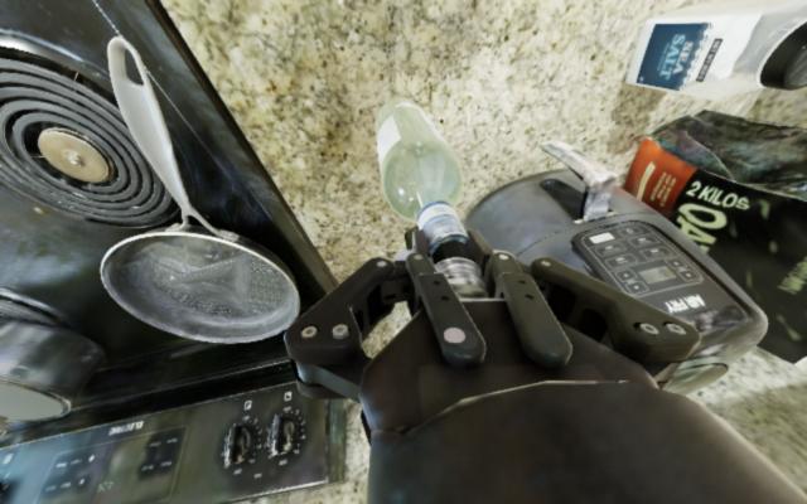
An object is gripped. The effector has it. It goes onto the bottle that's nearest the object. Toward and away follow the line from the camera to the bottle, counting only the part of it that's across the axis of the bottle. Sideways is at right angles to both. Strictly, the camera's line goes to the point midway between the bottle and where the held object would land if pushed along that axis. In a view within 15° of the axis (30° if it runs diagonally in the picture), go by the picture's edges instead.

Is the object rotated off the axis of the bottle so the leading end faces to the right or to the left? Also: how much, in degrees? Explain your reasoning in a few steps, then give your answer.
Leading end at [453, 276]
10 mm back along its center line: [456, 290]
If it were straight, that would be at [458, 290]
The difference has a component of 2.0 px to the left
At about 1.91 px/mm, that's 2.0 / 1.91 = 1.0 mm
Its rear end leans asin(1.0 / 10) = 6° that way, so its leading end points to the right
Answer: 6° right

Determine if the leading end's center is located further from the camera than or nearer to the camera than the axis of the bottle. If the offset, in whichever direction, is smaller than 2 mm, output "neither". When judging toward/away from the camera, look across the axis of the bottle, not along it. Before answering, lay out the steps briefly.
Leading end at [453, 276], bottle at [457, 271]
Gap along the axis ≈ 6.5 mm
Pushed straight on, it lands at [450, 268]
Its miss has a component of 5.4 px nearer to the camera
Scale that way ≈ 1.15 px/mm
Offset = 5.4 / 1.15 = 4.7 mm
Answer: nearer

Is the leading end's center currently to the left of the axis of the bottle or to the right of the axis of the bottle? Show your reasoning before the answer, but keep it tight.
Leading end at [453, 276], bottle at [457, 271]
Gap along the axis ≈ 6.5 mm
Pushed straight on, it lands at [450, 268]
Its miss has a component of 5.1 px to the left
Scale that way ≈ 1.74 px/mm
Offset = 5.1 / 1.74 = 2.9 mm
Answer: left

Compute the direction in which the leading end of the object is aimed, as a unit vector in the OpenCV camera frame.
[-0.01, -0.66, 0.75]

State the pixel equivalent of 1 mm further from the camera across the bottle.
1.1

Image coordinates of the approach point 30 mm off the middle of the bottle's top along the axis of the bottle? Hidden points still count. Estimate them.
[473, 314]
